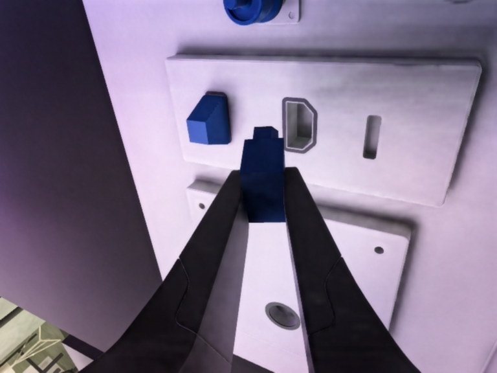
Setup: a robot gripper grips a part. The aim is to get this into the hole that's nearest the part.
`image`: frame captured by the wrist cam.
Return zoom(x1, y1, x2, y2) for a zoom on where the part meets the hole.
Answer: zoom(170, 30, 360, 220)
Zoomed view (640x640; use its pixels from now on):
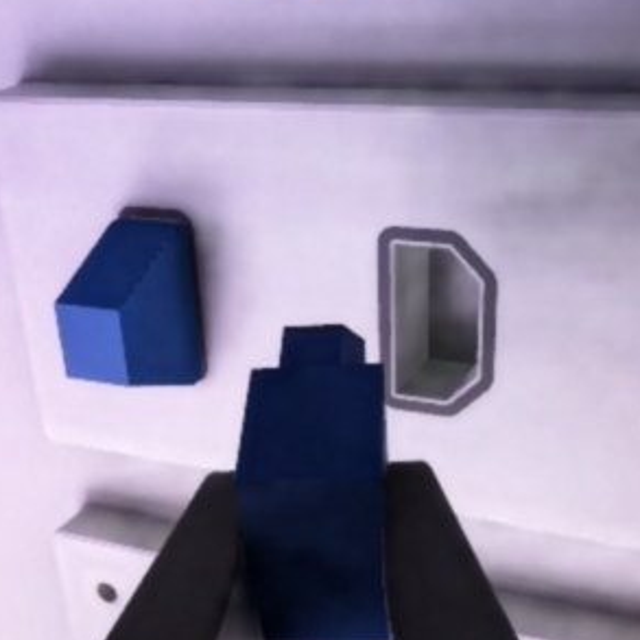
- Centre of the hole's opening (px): (435, 327)
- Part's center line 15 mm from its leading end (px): (323, 486)

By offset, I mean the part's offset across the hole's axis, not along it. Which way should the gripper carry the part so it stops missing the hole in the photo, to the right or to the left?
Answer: It should carry it to the right.

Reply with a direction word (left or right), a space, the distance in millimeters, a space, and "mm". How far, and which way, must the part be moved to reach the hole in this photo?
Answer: right 5 mm
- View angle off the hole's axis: 28 deg
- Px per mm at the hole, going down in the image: 8.1

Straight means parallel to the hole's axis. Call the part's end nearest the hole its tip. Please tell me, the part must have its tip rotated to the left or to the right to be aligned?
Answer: To the right.
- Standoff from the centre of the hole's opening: 20 mm
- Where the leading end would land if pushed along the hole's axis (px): (398, 325)

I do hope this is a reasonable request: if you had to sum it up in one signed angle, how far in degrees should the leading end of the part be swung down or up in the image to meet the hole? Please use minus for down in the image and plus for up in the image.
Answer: -10°
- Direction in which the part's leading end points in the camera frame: [0.08, -0.69, 0.72]
